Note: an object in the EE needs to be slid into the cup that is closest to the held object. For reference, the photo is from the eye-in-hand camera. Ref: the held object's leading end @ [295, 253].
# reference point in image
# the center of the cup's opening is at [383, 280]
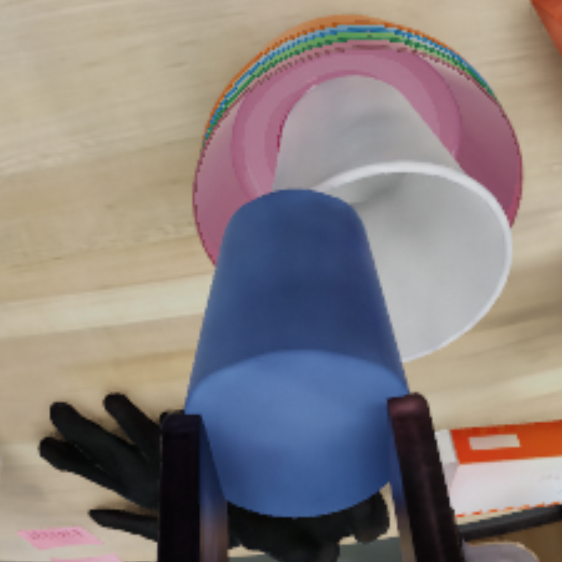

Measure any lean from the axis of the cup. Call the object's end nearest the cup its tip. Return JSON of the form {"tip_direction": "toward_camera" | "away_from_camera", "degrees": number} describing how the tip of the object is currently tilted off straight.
{"tip_direction": "away_from_camera", "degrees": 12.8}
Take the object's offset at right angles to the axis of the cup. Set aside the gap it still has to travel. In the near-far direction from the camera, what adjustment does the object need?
Move it farther from the camera.
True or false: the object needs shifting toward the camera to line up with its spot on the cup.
False
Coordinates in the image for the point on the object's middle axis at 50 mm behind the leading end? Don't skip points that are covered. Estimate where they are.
[302, 358]
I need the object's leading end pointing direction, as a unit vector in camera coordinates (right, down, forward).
[-0.07, -0.33, 0.94]
